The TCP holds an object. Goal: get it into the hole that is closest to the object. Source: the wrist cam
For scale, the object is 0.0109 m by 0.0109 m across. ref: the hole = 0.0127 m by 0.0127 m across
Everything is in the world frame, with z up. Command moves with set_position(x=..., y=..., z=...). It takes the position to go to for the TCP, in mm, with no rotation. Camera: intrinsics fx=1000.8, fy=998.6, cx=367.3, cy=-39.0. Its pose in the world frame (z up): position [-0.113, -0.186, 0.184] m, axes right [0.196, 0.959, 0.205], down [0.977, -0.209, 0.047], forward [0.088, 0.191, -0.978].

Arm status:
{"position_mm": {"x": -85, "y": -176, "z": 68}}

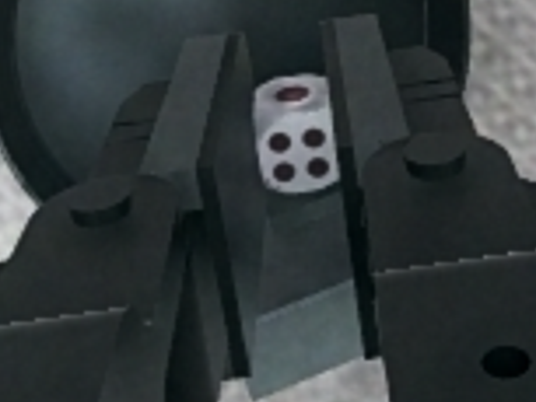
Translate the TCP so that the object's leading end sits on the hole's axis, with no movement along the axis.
set_position(x=-85, y=-176, z=68)
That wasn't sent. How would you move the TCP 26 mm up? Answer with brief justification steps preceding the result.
Now at {"x": -85, "y": -176, "z": 68}
Move by {"x": 0, "y": 0, "z": 26}
x: -85 + 0 = -85
y: -176 + 0 = -176
z: 68 + 26 = 94
Answer: set_position(x=-85, y=-176, z=94)
